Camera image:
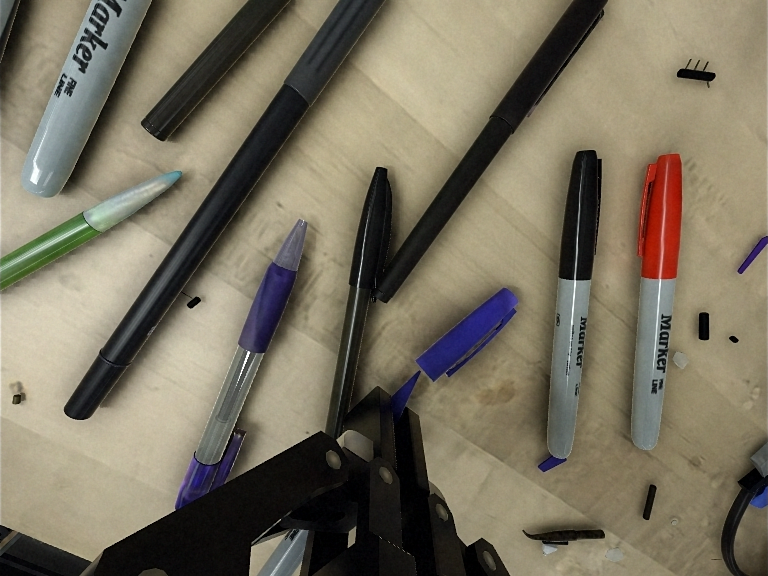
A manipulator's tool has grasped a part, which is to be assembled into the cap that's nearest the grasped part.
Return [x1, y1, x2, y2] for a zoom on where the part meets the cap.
[350, 330, 450, 430]
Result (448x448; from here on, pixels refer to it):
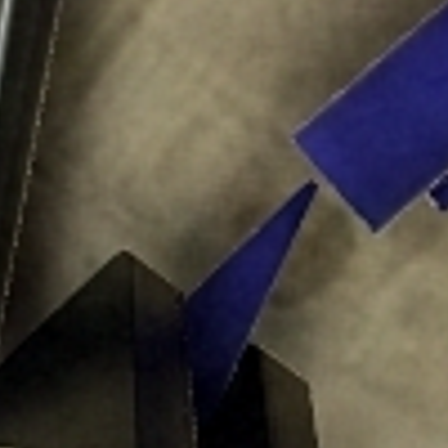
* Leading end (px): (314, 182)
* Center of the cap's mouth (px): (332, 185)
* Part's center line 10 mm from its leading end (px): (248, 273)
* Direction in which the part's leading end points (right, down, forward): [0.60, -0.79, 0.13]
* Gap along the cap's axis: 1.1 mm
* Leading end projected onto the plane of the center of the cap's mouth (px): (323, 174)
